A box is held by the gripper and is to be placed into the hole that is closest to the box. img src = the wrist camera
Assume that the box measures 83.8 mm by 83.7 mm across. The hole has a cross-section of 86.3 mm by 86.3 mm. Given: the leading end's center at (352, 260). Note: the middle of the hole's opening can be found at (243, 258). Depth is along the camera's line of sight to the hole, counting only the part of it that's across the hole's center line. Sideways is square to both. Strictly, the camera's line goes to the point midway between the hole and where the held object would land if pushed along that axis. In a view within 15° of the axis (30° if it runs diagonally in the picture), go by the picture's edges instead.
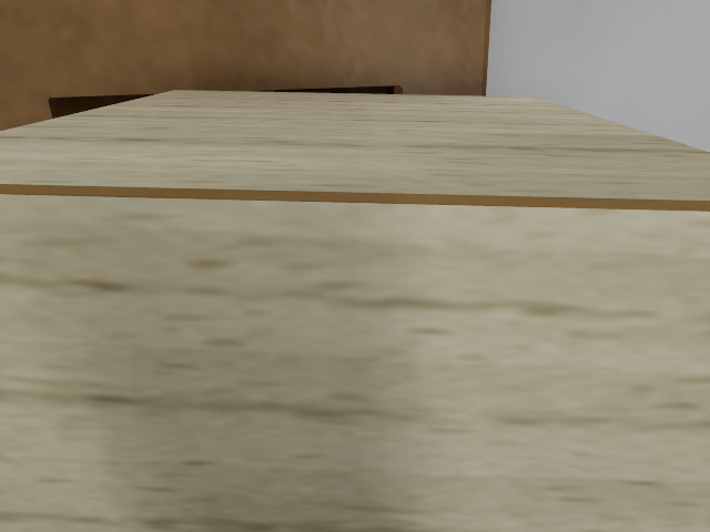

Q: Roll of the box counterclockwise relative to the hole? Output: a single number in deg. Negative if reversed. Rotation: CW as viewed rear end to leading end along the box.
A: -3
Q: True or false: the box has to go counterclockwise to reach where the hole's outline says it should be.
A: True.
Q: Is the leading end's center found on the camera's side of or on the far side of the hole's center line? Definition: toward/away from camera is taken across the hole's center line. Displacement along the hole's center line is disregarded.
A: camera's side
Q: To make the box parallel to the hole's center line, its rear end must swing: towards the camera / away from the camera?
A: towards
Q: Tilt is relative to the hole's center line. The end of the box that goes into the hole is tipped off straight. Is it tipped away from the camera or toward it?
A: toward
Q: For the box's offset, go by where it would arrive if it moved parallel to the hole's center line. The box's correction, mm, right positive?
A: -27.4 mm
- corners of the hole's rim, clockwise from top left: (47, 97), (402, 85), (401, 389), (120, 393)
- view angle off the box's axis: 24°
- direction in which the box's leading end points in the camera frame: [0.03, -0.41, 0.91]
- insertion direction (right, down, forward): [0.02, -0.37, 0.93]
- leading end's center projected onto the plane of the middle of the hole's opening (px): (352, 255)
